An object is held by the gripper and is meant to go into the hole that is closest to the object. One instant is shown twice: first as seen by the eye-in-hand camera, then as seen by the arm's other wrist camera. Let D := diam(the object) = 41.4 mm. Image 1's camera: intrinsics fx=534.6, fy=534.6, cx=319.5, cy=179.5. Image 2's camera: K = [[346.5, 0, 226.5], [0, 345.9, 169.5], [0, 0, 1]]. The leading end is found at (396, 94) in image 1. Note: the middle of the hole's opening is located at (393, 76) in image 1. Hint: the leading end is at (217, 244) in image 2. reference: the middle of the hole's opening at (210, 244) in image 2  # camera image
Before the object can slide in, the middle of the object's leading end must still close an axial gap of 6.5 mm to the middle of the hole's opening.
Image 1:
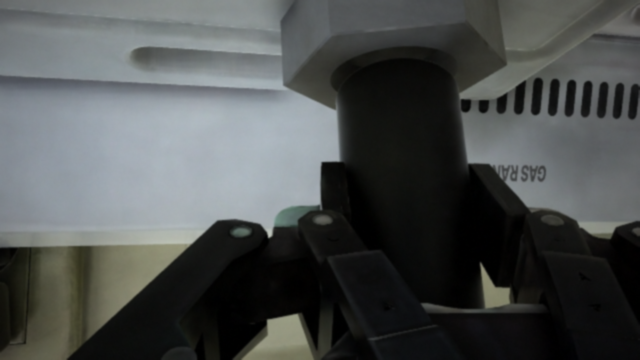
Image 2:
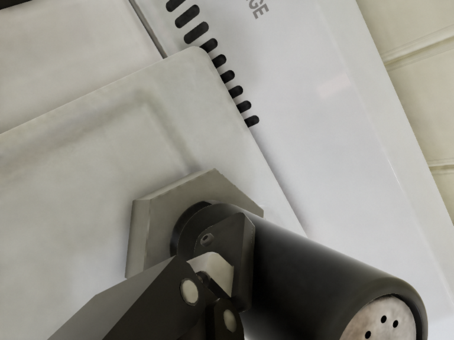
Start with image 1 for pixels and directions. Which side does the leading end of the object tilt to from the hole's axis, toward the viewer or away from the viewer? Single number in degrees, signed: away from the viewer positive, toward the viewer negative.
14
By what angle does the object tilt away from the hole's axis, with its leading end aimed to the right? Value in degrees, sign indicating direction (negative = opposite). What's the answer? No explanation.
0
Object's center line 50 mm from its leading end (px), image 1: (407, 231)
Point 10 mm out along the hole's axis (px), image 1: (395, 104)
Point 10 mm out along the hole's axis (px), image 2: (221, 245)
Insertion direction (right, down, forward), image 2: [-0.55, 0.10, 0.83]
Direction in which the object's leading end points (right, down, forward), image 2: [-0.43, -0.11, 0.89]
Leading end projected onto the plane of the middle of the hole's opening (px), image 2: (210, 243)
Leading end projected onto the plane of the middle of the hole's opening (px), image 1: (394, 76)
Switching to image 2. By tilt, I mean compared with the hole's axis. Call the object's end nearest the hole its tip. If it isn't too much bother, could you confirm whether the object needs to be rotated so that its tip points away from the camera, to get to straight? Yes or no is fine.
No
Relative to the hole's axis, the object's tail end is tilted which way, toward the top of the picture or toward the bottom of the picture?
Down
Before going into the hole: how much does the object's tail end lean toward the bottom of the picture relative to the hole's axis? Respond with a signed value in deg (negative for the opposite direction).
13
